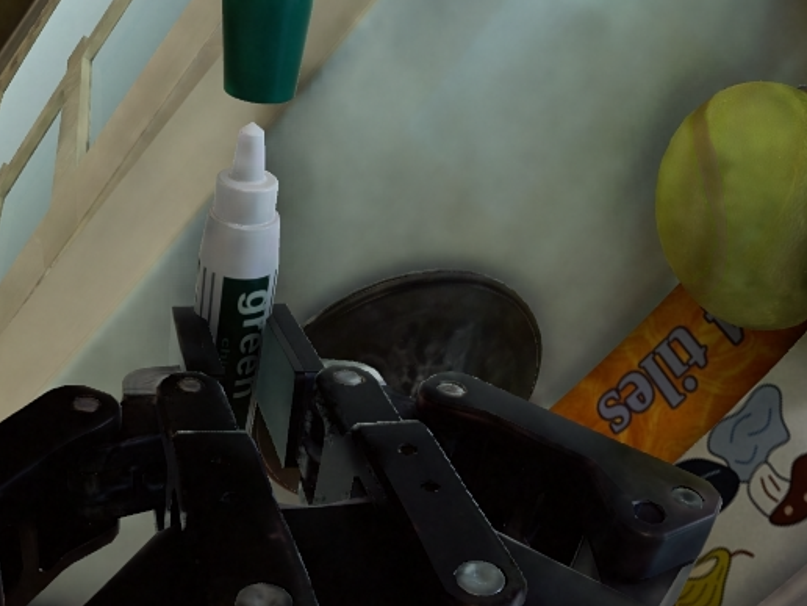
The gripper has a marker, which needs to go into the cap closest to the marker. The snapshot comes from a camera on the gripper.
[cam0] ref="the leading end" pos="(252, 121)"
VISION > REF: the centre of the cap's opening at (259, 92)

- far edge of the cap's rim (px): (260, 82)
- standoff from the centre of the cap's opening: 2.9 mm
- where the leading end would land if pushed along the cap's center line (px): (254, 107)
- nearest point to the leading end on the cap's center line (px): (257, 105)
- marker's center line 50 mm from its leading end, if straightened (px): (228, 324)
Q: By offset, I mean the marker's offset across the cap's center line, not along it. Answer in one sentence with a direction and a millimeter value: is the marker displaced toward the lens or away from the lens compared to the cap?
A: It is displaced 9.9 mm toward the lens.
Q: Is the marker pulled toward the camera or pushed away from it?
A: pulled
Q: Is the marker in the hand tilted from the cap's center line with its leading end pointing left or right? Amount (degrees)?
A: left, 0.6°
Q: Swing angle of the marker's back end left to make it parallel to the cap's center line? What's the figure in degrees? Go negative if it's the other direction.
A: +0.6
